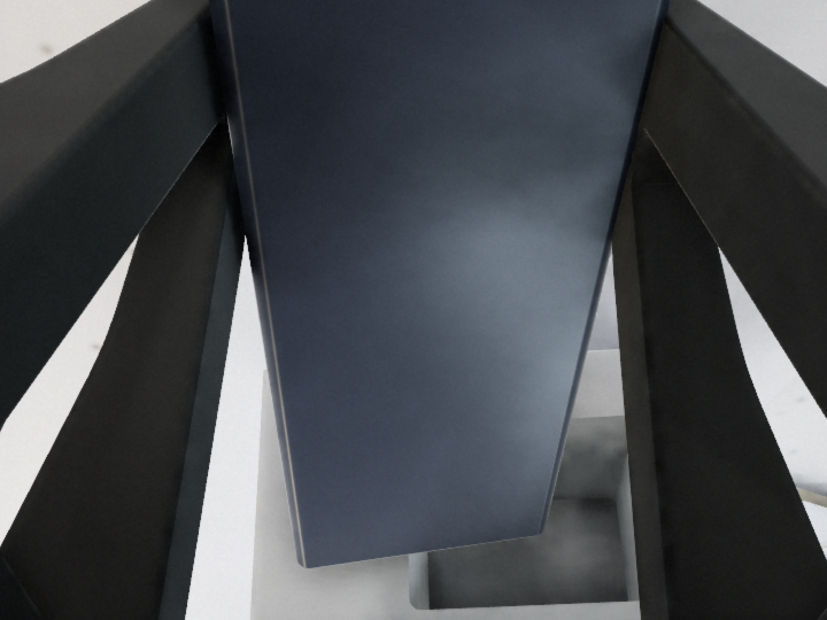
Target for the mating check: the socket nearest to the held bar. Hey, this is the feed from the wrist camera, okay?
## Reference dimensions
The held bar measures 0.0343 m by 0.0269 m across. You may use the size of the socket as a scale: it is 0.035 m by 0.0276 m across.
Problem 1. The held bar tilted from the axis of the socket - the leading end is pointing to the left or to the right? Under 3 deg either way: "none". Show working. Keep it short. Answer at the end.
Leading end at (408, 470)
50 mm back along its center line: (413, 232)
If it were straight, that would be at (362, 305)
The difference has a component of 58.5 px to the right
At about 9.49 px/mm, that's 58.5 / 9.49 = 6.2 mm
Its back end leans asin(6.2 / 50) = 7° that way, so its leading end points to the left
=> left
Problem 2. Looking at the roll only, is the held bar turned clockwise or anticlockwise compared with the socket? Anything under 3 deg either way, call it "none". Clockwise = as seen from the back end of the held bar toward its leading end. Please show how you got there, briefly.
Across its leading end, its midline runs from (289, 486) to (524, 455)
Matched to the socket, that would run from (289, 471) to (527, 470)
So it's rolled about 9° anticlockwise
=> anticlockwise
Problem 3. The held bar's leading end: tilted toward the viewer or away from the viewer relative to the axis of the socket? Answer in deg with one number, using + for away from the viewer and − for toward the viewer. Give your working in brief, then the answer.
If it were straight, the held bar would be seen about 20° from end-on
It's seen about 30° from end-on
Its back end leans 30 - 20 = 10° away from the viewer, so its leading end points toward the viewer
=> -10
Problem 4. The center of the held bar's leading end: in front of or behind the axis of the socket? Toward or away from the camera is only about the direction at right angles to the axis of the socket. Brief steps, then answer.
Leading end at (408, 470), socket at (526, 509)
Gap along the axis ≈ 6.2 mm
Pushed straight in, it lands at (412, 484)
Its miss has a component of 39.1 px away from the viewer
Scale that way ≈ 6.56 px/mm
Offset = 39.1 / 6.56 = 6.0 mm
=> behind
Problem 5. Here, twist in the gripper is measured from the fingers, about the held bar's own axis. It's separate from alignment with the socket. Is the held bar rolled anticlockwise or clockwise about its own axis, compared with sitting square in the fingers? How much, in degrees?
anticlockwise, 11 deg
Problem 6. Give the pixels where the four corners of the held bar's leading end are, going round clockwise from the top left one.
(281, 408), (504, 380), (546, 538), (298, 574)
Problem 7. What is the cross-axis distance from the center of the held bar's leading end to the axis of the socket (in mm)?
17.3 mm
